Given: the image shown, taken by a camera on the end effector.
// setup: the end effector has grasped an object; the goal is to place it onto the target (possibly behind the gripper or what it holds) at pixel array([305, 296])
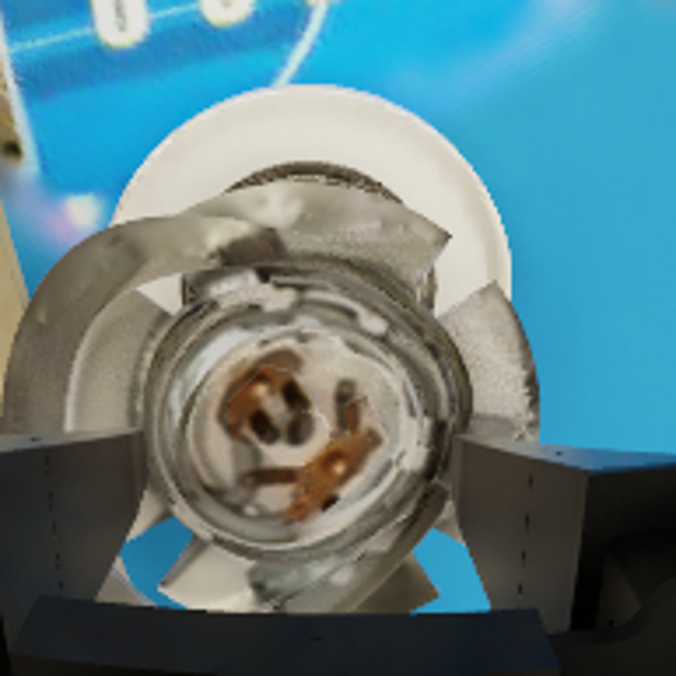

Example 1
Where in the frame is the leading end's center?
(299, 421)
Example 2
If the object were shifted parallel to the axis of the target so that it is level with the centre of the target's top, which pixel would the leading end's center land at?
(303, 331)
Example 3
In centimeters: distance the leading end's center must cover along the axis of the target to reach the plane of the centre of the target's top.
Unclear at this size: probably 3.20 to 5.70 cm. A closer look would settle it.
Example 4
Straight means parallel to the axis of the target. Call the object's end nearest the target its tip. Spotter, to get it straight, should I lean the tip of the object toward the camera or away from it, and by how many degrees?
Toward the camera, 13°
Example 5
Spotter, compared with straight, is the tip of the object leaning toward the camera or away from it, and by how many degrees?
Away from the camera, 13°
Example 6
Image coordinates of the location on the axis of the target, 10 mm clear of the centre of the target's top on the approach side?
(305, 309)
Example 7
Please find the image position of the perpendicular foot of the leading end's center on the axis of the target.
(302, 379)
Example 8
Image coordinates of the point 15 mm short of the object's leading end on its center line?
(297, 441)
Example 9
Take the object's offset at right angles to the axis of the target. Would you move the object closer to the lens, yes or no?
Yes
